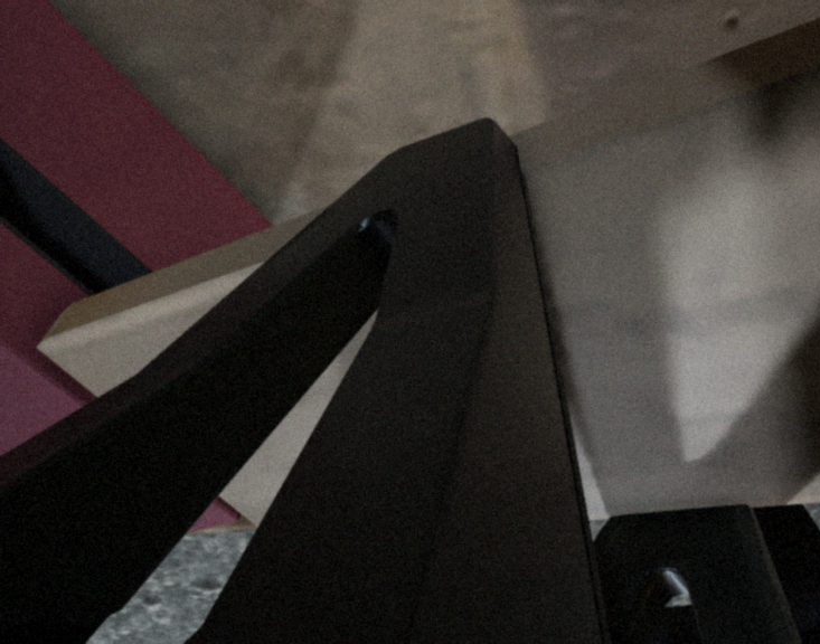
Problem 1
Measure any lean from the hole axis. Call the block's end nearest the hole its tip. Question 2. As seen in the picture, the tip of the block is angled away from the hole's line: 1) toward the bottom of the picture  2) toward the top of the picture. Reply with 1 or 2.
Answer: 2
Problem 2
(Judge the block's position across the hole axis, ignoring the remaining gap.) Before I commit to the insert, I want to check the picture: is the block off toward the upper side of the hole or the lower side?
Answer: It's off toward the lower side in the picture.
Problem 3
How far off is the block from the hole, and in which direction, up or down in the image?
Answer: 28.6 mm down
